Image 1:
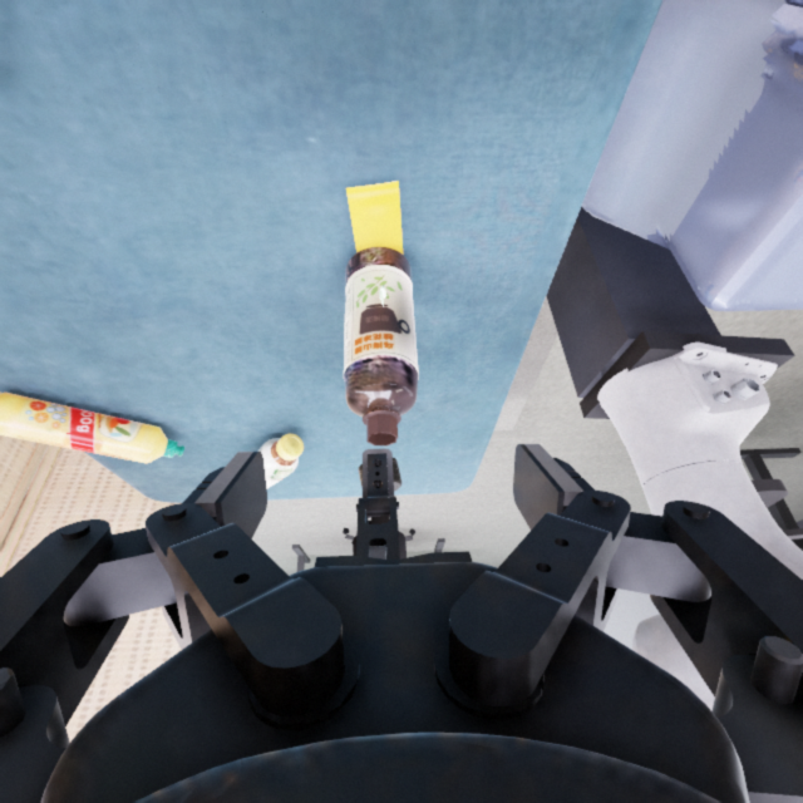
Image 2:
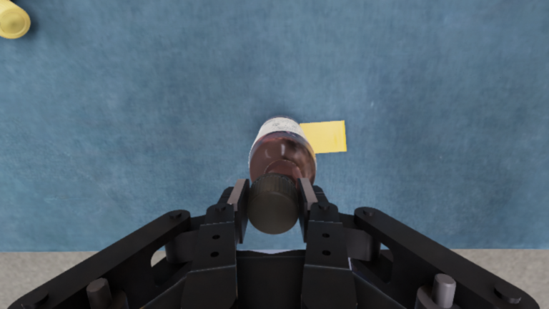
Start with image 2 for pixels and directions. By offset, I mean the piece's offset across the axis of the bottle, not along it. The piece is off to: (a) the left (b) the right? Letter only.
a
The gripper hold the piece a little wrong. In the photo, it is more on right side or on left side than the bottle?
Left side
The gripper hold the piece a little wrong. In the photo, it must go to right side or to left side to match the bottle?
Right side
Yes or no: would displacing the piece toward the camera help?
No
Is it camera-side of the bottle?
Yes.
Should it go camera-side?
No.
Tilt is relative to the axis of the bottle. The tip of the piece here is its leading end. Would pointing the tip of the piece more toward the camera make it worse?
Yes
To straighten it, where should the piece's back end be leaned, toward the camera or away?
It should be leaned toward the camera.
